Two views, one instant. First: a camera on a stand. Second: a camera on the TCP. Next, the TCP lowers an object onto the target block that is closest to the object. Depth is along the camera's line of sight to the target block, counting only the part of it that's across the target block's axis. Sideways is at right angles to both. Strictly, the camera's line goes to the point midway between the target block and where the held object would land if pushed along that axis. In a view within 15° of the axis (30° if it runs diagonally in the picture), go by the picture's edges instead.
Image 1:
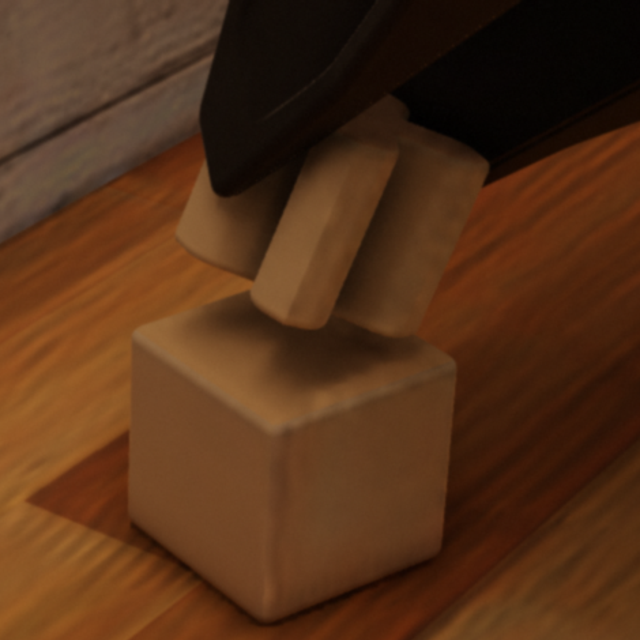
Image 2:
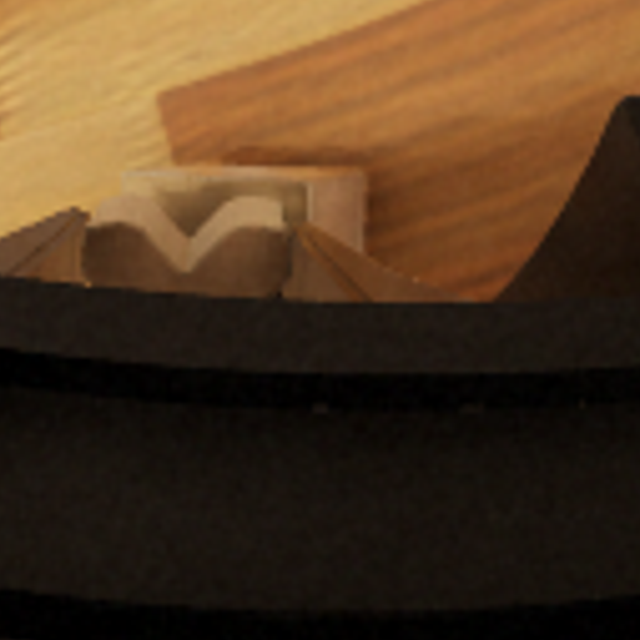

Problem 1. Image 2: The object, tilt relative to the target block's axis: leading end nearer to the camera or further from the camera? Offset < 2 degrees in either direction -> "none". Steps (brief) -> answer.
Leading end at [187, 280]
10 mm back along its center line: [185, 296]
If it were straight, that would be at [157, 289]
The difference has a component of 22.0 px nearer to the camera
At about 6.95 px/mm, that's 22.0 / 6.95 = 3.2 mm
Its rear end leans asin(3.2 / 10) = 19° that way, so its leading end points further from the camera
=> further
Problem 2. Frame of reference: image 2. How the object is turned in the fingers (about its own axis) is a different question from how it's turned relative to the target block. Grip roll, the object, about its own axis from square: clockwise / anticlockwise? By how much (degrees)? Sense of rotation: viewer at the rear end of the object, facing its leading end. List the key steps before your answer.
Across its leading end, its midline runs from [93, 276] to [281, 282]
Square in the fingers, that would run from [93, 272] to [281, 286]
So it's rolled about 3° anticlockwise
=> 3 degrees anticlockwise
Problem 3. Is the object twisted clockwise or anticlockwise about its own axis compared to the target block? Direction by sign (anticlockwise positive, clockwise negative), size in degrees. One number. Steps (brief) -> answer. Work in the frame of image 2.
Across its leading end, its midline runs from [93, 276] to [281, 282]
Matched to the target block, that would run from [93, 277] to [281, 281]
So it's rolled about 0°
=> 0
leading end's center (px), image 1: [293, 289]
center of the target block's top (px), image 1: [293, 340]
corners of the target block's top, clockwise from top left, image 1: [127, 324], [310, 264], [462, 357], [273, 426]
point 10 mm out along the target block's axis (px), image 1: [296, 271]
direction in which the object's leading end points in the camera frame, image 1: [-0.34, 0.87, 0.36]
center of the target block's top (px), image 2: [208, 276]
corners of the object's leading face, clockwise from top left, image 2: [95, 190], [283, 195], [279, 366], [91, 360]
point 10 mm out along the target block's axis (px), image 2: [180, 285]
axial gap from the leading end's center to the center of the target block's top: 7.3 mm
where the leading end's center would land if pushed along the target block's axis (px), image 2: [207, 274]
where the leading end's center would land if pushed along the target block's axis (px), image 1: [290, 340]
